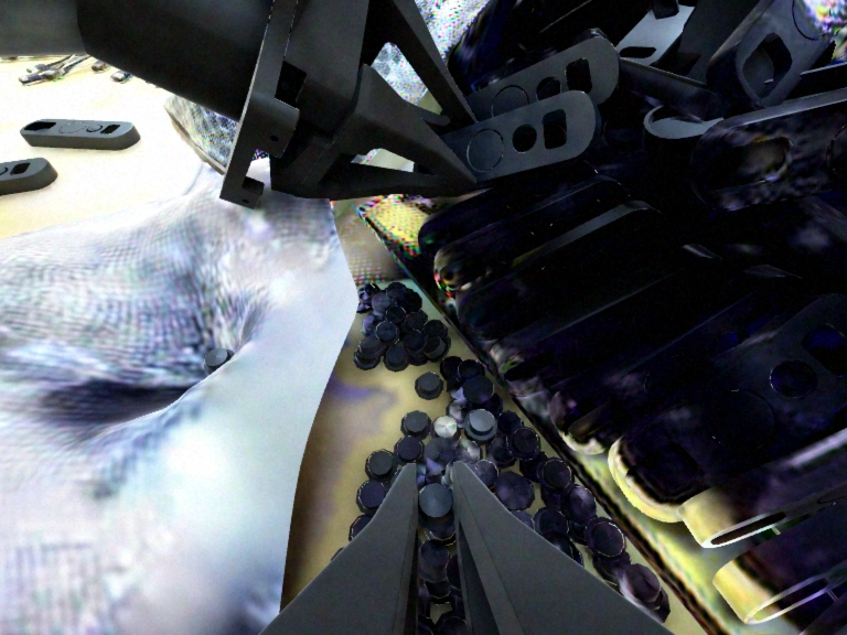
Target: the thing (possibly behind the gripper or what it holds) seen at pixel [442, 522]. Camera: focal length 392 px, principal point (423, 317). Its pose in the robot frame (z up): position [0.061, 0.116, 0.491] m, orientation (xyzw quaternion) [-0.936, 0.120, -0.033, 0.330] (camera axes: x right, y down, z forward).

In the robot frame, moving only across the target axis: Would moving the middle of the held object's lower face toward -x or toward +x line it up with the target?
+x
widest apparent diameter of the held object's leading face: 48 px
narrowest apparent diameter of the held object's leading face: 45 px
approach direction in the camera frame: [0.02, 0.62, 0.78]
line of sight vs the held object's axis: 23°
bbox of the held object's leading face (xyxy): [412, 485, 458, 532]
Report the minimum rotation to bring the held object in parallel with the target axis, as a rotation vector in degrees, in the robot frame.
[10, -3, 0]
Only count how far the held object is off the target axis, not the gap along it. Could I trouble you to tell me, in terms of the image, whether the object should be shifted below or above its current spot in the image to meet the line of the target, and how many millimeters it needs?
Above, 2 mm
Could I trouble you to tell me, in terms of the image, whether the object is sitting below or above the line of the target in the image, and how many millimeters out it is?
Below, 2 mm
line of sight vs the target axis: 11°
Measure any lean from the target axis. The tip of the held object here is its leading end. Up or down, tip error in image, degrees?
Down 10°
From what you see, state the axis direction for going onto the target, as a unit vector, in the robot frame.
[0.00, 0.00, -1.00]
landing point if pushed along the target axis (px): (434, 528)
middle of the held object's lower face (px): (435, 508)
